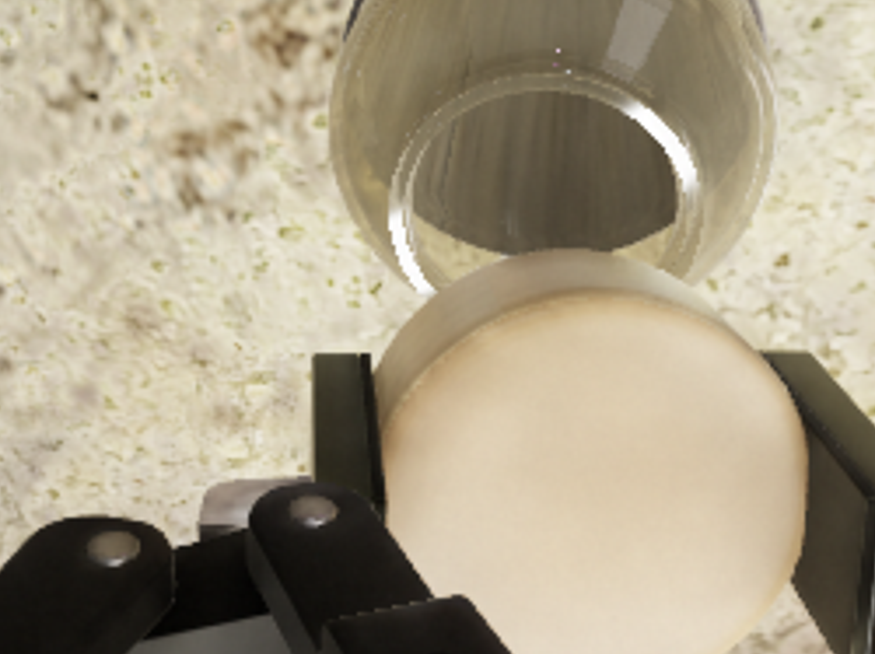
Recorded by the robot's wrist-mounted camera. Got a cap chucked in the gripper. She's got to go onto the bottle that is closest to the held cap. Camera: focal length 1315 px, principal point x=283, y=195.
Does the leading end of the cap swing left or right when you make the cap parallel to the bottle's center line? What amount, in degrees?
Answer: right, 11°
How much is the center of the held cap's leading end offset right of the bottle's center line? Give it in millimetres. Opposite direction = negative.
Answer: 2.5
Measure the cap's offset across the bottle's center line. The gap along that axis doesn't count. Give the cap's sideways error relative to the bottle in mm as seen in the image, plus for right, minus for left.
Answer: +2.5 mm
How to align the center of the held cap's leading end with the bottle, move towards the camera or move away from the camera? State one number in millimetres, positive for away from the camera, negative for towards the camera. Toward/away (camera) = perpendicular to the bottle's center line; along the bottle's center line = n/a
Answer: -20.7
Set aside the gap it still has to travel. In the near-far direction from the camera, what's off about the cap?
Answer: It's too far from the camera.
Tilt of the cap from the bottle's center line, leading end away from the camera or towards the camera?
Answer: away
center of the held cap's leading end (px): x=556, y=434
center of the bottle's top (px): x=541, y=219
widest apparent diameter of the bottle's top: 315 px
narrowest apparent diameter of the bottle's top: 272 px
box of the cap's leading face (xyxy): [359, 245, 755, 612]
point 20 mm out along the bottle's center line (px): x=538, y=295
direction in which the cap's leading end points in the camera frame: [0.02, -0.22, 0.97]
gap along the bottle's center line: 19.1 mm
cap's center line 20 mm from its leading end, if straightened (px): x=555, y=539
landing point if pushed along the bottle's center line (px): x=557, y=352
